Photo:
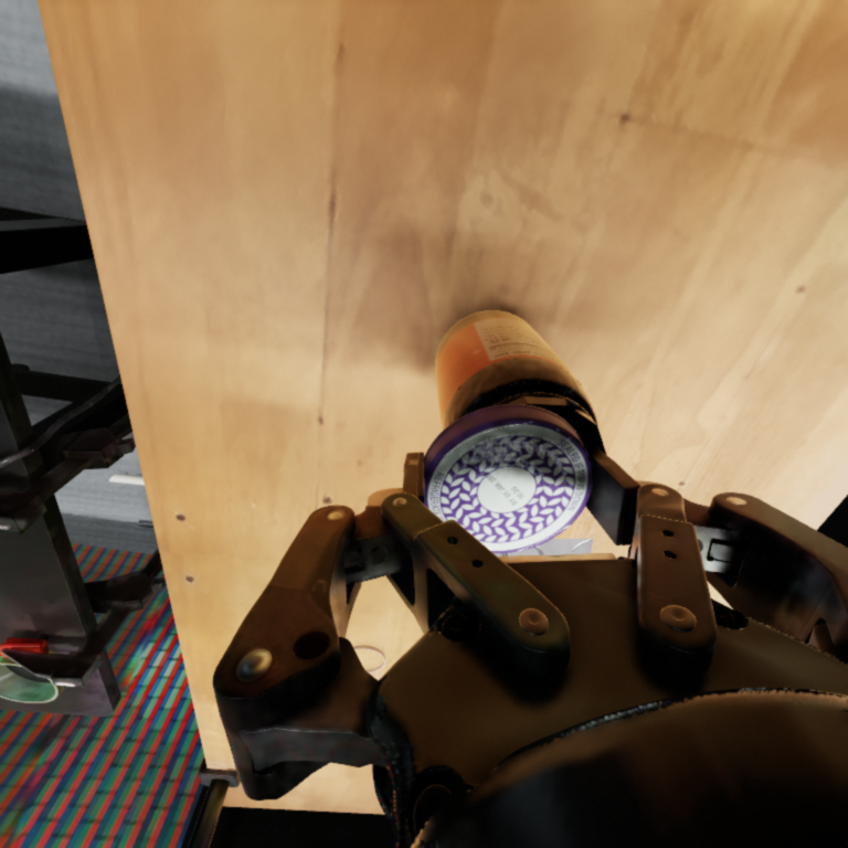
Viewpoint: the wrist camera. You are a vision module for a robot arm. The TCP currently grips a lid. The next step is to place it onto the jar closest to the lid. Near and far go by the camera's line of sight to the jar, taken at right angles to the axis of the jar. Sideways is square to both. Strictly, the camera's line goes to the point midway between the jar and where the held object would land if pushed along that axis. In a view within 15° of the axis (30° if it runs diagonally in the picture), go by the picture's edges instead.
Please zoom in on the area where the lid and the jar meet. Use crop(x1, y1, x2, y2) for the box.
crop(290, 280, 680, 670)
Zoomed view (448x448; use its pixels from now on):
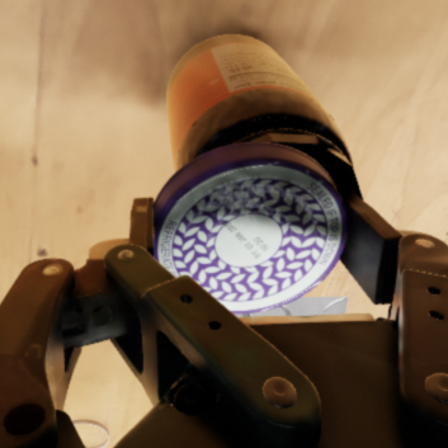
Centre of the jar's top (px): (278, 214)
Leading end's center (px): (243, 226)
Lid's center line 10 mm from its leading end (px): (249, 244)
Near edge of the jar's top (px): (255, 146)
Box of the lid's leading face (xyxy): [148, 141, 339, 295]
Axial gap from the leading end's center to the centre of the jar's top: 7.0 mm
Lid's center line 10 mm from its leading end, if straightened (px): (249, 244)
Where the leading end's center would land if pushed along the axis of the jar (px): (240, 214)
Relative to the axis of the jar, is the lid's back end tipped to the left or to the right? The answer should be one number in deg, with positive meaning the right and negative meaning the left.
1
